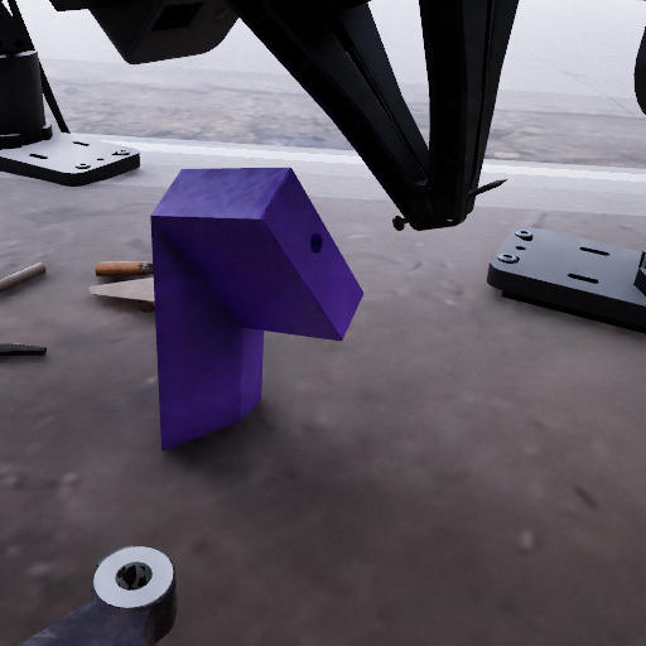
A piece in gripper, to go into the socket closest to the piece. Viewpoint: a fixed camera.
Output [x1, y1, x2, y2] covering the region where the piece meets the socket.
[300, 140, 570, 410]
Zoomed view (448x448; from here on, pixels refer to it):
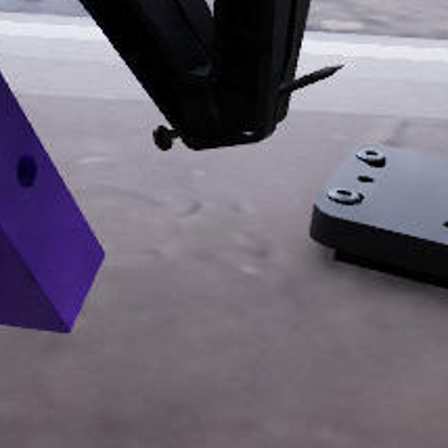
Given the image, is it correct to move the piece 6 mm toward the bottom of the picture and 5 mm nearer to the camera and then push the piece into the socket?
No. Tilt the piece's back end 19° toward the bottom of the picture and 11° further from the camera, pivoting on its leading end. Then make that move, and guide it straight in.
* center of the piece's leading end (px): x=161, y=138
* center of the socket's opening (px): x=27, y=170
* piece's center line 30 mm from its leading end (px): x=321, y=74
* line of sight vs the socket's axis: 56°
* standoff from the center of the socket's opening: 22 mm
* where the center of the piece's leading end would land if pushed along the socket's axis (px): x=44, y=135
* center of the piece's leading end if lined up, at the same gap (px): x=144, y=176
